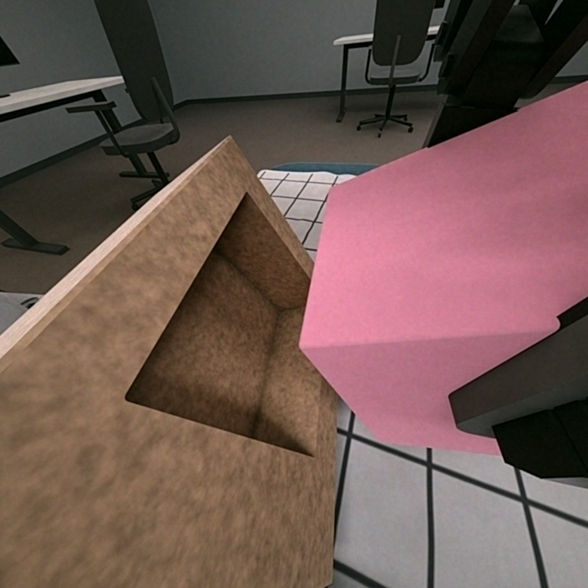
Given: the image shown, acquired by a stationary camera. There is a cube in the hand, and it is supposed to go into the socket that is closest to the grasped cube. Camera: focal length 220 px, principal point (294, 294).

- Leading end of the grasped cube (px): (352, 312)
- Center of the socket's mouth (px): (281, 324)
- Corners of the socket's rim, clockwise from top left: (246, 190), (327, 302), (315, 458), (122, 399)
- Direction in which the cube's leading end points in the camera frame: [-0.88, 0.18, 0.45]
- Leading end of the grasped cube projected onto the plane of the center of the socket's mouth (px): (303, 321)
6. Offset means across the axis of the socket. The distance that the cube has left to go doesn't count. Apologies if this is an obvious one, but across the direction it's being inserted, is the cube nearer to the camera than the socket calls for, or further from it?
further
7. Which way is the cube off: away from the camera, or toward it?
away
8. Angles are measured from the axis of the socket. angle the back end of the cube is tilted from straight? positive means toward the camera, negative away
-3°
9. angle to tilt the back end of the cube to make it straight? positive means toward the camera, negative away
+3°
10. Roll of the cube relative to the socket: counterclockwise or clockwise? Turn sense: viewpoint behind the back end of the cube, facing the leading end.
Clockwise
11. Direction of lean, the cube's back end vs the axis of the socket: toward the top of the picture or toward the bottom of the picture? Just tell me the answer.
Down
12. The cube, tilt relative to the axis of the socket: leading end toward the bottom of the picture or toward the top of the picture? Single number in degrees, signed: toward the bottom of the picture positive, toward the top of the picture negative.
-2
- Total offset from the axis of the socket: 17 mm
